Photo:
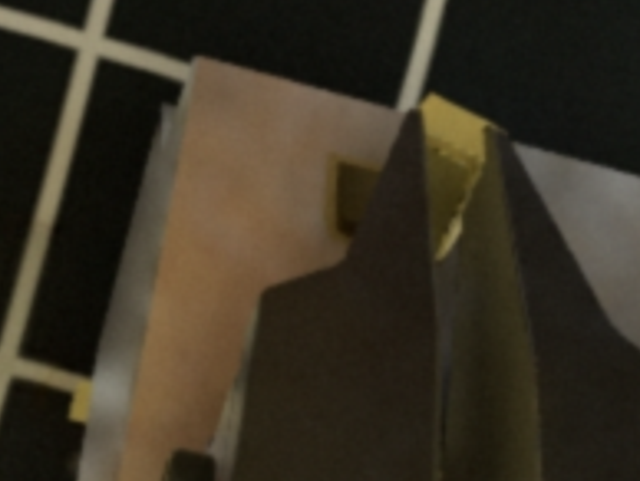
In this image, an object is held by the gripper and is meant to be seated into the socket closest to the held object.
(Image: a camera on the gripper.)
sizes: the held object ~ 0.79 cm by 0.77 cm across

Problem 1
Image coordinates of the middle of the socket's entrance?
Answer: (386, 208)

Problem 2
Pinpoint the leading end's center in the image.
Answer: (411, 229)

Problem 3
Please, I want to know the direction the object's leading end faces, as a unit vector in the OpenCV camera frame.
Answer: [-0.32, 0.83, 0.47]

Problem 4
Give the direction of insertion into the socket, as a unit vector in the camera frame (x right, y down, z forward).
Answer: [-0.32, 0.78, 0.54]

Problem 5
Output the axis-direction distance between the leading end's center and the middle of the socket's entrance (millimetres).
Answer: 1.5 mm

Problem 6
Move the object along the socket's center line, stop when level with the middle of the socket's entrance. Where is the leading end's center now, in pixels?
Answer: (406, 240)

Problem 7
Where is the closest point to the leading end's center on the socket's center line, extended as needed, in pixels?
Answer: (391, 197)

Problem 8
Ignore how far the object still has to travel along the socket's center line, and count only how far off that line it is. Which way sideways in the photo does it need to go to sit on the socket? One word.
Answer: left

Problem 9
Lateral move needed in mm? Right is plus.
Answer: -2.9 mm

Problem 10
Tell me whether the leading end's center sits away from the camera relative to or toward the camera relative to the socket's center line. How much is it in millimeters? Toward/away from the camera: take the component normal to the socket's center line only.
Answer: Toward, 2.9 mm

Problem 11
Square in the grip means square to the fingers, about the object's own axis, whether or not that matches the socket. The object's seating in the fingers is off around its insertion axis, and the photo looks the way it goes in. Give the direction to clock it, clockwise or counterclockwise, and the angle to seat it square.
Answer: counterclockwise, 22°

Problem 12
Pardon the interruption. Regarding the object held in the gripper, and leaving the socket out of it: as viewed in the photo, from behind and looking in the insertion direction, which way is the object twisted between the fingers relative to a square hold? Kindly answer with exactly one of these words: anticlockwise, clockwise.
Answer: clockwise

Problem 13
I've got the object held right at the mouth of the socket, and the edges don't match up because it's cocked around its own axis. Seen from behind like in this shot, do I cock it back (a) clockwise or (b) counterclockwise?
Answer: b

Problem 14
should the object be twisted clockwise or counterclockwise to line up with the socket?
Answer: counterclockwise

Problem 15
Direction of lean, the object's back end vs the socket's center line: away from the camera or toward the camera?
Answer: Away

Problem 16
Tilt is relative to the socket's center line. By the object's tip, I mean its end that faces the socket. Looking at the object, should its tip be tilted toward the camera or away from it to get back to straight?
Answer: away
